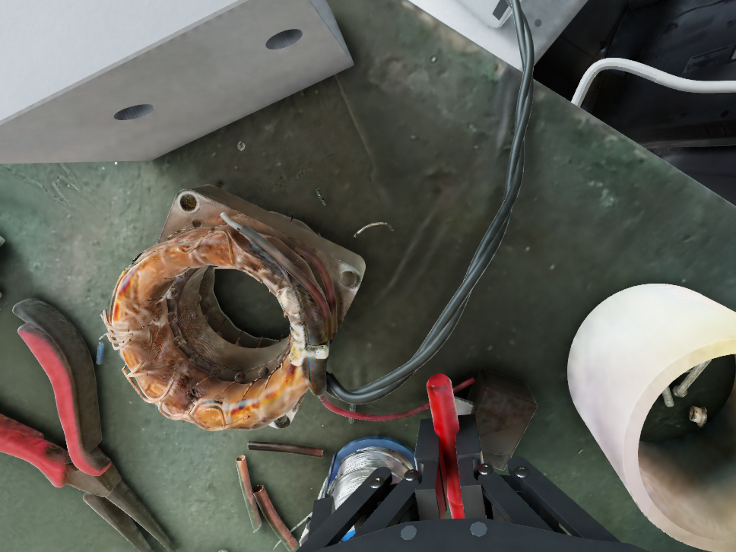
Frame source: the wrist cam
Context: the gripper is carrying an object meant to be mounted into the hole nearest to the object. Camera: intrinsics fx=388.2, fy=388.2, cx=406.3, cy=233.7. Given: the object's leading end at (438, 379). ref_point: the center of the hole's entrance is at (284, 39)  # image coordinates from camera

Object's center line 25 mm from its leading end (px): (450, 443)
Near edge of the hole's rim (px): (280, 31)
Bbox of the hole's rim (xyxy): [265, 29, 302, 49]
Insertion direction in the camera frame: [-0.39, -0.90, -0.17]
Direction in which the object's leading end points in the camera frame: [-0.19, -0.95, -0.24]
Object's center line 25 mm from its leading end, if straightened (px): (466, 441)
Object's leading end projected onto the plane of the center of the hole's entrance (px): (284, 39)
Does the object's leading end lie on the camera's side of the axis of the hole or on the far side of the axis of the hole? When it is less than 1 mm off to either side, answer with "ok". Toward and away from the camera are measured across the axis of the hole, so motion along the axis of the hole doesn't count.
ok
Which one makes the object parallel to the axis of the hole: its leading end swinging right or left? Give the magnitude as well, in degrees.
Left, 12°
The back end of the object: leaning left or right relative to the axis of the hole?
Left
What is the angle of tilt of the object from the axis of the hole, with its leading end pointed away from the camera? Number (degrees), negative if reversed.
-5
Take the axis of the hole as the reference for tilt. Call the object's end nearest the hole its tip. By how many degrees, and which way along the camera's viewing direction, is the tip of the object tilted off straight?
5° toward the camera
